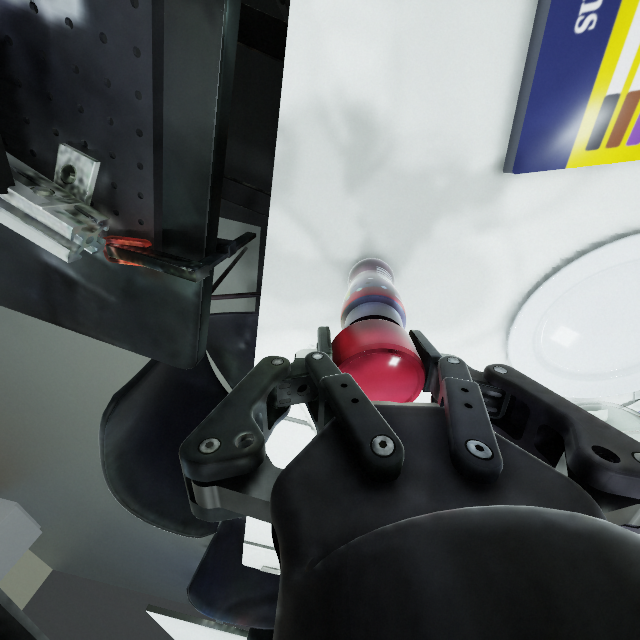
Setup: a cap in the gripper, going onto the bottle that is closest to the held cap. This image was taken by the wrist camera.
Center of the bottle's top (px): (373, 341)
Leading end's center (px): (370, 354)
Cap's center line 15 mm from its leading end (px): (373, 370)
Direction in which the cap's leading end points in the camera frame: [0.04, -0.50, 0.87]
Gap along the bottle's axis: 17 mm
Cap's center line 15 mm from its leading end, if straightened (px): (370, 370)
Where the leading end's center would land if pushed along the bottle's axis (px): (369, 338)
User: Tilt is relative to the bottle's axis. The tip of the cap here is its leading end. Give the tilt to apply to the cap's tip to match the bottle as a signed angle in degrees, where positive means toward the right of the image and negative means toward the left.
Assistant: +6°
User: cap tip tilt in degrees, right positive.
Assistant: -6
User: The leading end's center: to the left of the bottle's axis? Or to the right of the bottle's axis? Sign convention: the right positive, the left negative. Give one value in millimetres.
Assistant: -3
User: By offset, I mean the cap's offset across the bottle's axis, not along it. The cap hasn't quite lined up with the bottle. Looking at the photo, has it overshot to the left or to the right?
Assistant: It has overshot to the left.
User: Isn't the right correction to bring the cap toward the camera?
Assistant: No
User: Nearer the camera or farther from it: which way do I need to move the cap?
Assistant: Farther from it.
